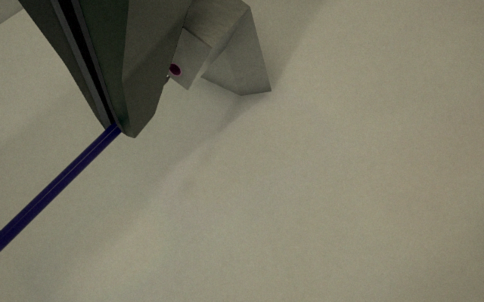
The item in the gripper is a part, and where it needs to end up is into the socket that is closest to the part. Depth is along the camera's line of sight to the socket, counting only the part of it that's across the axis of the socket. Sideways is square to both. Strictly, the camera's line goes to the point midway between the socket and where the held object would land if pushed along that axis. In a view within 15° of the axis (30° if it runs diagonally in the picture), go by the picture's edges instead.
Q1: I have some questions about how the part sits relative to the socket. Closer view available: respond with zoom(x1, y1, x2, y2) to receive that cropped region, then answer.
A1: zoom(110, 20, 210, 120)
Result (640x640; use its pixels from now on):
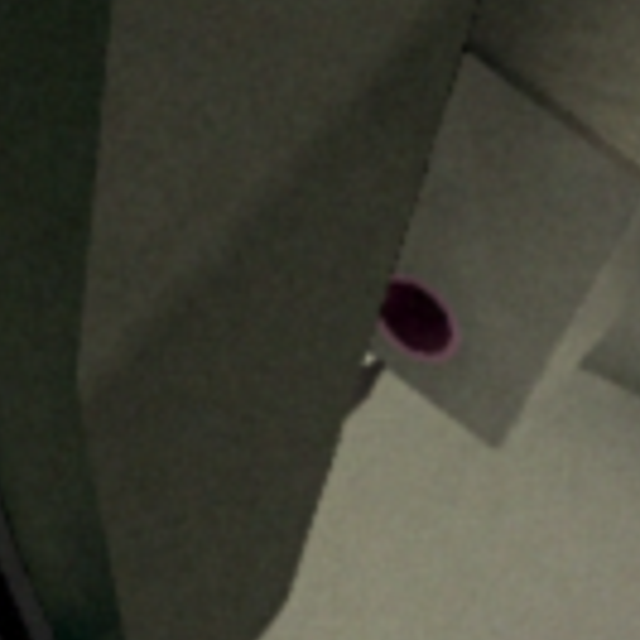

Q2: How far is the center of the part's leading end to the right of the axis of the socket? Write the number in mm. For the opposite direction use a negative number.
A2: 0.4

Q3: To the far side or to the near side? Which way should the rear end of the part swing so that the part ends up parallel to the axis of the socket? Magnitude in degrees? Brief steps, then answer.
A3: Leading end at x=380, y=363
10 mm back along its center line: x=273, y=467
If it were straight, that would be at x=279, y=469
The difference has a component of 2.8 px to the far side
At about 11.37 px/mm, that's 2.8 / 11.37 = 0.2 mm
Its rear end leans asin(0.2 / 10) = 1° that way, so its leading end points to the near side
Answer: Near side, 1°

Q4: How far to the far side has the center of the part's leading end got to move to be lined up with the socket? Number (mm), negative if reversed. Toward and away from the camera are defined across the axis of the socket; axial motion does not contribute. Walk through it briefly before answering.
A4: Leading end at x=380, y=363, socket at x=414, y=318
Gap along the axis ≈ 9.5 mm
Pushed straight in, it lands at x=471, y=268
Its miss has a component of 75.0 px to the near side
Scale that way ≈ 11.47 px/mm
Offset = 75.0 / 11.47 = 6.5 mm
Answer: 6.5
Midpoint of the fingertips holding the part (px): x=203, y=566
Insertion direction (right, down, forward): [0.46, -0.64, 0.62]
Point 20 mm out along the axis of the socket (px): x=219, y=522
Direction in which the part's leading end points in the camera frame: [0.49, -0.63, 0.60]
